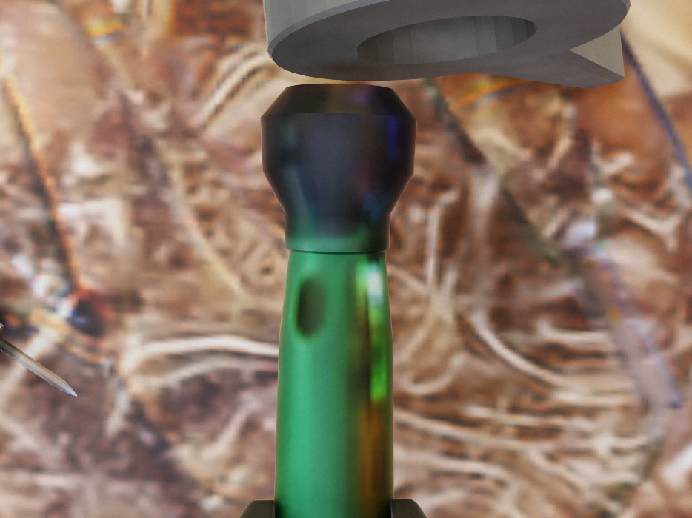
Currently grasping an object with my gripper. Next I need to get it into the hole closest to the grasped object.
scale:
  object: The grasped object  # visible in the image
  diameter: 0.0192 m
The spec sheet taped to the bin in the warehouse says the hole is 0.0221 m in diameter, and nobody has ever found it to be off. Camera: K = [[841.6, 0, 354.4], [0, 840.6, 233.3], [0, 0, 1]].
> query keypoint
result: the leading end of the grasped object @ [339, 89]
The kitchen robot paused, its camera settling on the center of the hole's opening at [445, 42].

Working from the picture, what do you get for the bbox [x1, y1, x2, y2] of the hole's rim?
[355, 15, 537, 63]

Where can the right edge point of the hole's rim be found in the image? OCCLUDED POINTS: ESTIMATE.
[536, 31]

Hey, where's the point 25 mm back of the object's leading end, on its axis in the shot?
[336, 290]

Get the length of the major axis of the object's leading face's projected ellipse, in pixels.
128

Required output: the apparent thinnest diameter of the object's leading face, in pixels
14

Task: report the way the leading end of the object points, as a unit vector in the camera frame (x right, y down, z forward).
[0.01, -1.00, -0.06]

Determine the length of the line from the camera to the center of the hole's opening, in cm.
10.7 cm

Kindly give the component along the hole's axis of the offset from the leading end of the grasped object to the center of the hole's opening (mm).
4.4

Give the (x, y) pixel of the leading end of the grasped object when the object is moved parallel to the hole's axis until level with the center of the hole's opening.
[335, 53]

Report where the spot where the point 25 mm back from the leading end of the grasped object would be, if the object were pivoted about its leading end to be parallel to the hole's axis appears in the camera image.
[359, 291]

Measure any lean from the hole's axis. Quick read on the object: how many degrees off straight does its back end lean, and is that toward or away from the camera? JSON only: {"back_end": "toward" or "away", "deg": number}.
{"back_end": "away", "deg": 4}

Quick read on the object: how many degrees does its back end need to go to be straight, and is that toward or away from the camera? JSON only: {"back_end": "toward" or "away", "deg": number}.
{"back_end": "toward", "deg": 4}

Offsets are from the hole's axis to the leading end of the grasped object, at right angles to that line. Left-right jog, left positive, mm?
-13.6 mm

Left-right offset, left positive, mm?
13.6 mm

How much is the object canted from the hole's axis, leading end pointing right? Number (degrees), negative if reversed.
+7

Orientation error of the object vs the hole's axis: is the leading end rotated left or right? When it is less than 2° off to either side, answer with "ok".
Right
